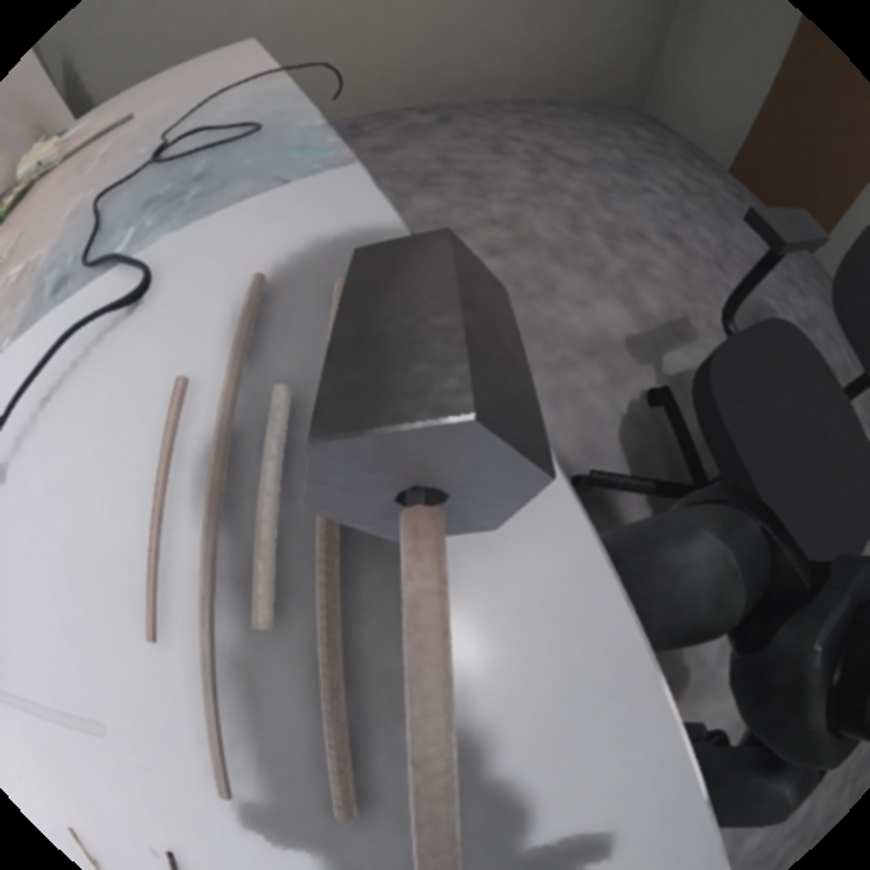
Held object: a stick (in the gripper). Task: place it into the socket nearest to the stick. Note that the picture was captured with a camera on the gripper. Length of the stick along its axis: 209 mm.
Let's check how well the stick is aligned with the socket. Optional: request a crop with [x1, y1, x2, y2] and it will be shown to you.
[290, 440, 490, 640]
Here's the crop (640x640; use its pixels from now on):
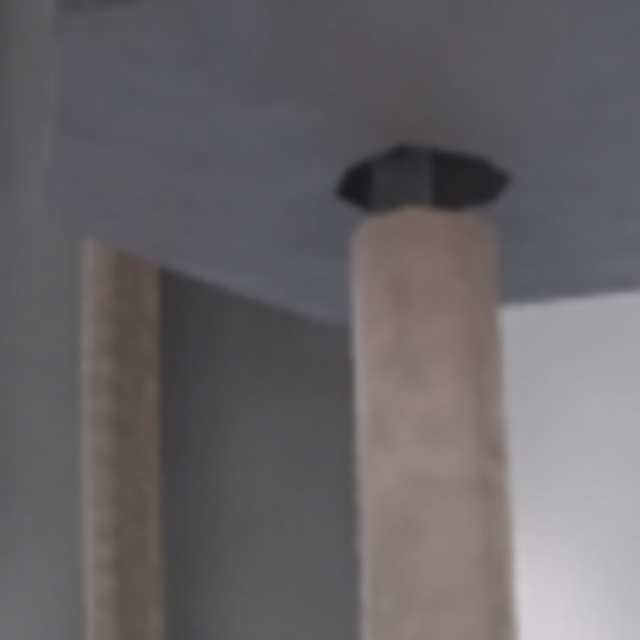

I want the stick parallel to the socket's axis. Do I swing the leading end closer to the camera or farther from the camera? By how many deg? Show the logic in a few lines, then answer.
If it were straight, the stick would be seen about 66° from end-on
It's seen about 72° from end-on
Its tail end leans 72 - 66 = 6° farther from the camera, so its leading end points closer to the camera
Answer: 6° farther
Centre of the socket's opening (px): (423, 184)
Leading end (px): (420, 229)
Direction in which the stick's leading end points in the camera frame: [-0.04, -0.87, 0.49]
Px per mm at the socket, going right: 19.8
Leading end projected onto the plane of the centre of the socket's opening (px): (419, 189)
